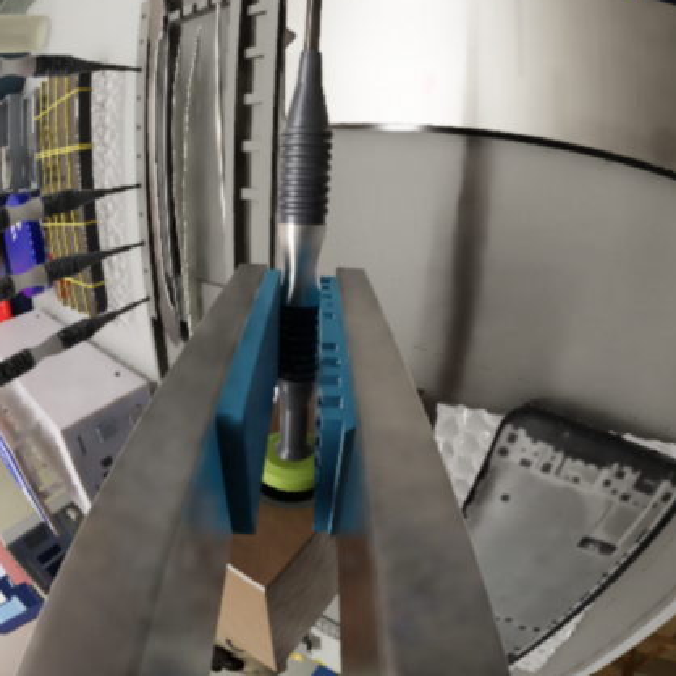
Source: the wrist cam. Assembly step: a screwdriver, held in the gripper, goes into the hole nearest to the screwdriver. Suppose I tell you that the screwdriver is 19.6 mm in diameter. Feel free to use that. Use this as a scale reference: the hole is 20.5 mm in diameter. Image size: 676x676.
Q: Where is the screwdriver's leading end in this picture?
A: (292, 466)
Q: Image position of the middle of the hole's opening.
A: (291, 472)
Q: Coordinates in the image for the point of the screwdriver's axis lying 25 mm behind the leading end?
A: (295, 380)
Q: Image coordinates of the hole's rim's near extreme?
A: (291, 502)
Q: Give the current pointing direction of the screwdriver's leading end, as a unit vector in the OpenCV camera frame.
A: [-0.05, 0.91, 0.41]
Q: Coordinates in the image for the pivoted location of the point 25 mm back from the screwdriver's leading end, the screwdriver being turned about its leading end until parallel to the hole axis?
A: (293, 383)
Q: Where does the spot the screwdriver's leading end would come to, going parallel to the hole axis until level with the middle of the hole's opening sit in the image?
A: (292, 471)
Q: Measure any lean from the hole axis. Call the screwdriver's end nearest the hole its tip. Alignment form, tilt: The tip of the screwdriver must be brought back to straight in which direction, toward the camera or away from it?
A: The tip must be brought back 3° away from the camera.
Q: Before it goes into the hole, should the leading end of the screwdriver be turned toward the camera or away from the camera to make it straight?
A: away
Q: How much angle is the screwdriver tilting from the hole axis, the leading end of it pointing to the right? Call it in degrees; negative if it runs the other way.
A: -1
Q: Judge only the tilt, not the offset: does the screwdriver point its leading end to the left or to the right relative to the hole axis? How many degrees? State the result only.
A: 1° left
